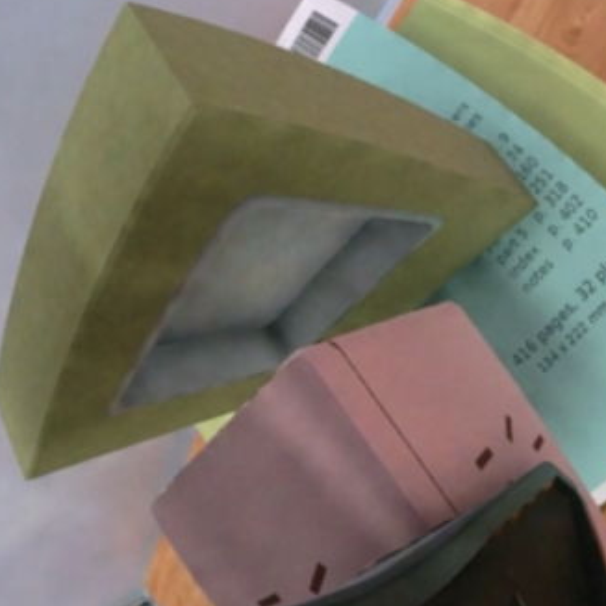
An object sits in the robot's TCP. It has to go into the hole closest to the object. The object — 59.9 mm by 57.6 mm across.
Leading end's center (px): [299, 397]
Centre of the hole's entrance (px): [275, 311]
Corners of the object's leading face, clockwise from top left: [297, 341], [452, 294], [301, 423], [143, 506]
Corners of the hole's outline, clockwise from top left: [245, 206], [438, 224], [291, 363], [113, 412]
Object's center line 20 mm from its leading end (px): [355, 476]
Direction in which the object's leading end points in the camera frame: [-0.58, -0.81, 0.07]
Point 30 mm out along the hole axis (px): [343, 424]
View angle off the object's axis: 81 degrees
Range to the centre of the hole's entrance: 12.0 cm
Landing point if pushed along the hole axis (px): [251, 315]

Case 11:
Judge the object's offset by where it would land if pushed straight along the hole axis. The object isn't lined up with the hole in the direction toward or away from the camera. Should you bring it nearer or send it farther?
Farther

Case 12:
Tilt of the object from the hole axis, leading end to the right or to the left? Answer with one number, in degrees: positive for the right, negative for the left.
-4

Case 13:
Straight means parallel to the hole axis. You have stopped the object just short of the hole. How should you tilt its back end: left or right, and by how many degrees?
Left, 4°

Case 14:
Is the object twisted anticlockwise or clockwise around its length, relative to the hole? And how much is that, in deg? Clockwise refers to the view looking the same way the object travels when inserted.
2 degrees clockwise

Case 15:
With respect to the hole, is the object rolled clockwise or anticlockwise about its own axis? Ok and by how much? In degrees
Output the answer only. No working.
2 degrees clockwise

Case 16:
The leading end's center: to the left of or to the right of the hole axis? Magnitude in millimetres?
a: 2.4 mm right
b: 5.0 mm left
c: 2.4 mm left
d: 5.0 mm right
b

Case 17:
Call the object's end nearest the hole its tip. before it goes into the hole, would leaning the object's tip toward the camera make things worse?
yes
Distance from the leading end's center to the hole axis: 7.6 mm
